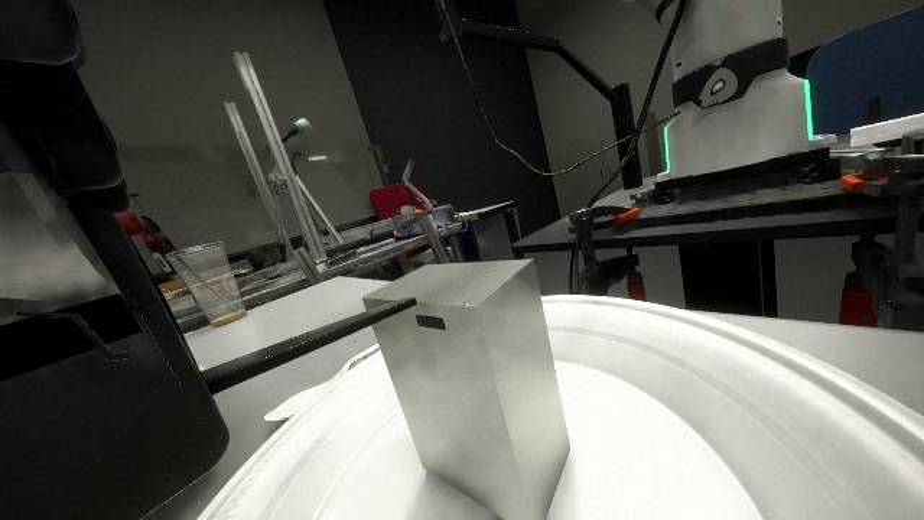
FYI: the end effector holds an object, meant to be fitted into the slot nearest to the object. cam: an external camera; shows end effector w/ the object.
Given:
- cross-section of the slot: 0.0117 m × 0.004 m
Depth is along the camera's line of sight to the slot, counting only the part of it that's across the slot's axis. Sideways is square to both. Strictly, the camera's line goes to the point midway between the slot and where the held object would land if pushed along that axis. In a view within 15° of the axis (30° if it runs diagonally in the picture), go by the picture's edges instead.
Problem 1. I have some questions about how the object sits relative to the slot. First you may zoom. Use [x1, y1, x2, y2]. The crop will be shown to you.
[330, 210, 510, 390]
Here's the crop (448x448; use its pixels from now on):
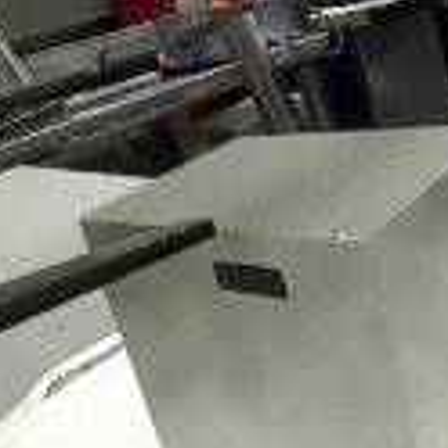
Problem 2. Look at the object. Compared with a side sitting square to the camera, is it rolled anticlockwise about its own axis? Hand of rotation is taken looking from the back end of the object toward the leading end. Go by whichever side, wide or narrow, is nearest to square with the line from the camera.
No
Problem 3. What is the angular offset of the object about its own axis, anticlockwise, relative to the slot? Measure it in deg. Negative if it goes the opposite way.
7
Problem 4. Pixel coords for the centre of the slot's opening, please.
(248, 279)
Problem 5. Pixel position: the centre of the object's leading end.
(201, 225)
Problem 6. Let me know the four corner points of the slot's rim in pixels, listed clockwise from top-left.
(210, 260), (280, 268), (289, 300), (220, 289)
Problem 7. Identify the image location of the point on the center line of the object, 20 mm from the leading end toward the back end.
(34, 291)
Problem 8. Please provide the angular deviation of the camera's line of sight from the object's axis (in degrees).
53 degrees
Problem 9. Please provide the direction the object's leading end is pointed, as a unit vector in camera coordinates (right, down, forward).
[0.62, -0.19, 0.76]
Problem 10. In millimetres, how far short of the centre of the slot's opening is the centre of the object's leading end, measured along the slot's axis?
2.4 mm
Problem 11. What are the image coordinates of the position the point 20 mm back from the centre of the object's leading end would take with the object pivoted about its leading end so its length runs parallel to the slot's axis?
(44, 320)
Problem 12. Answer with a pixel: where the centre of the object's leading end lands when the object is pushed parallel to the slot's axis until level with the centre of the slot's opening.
(216, 216)
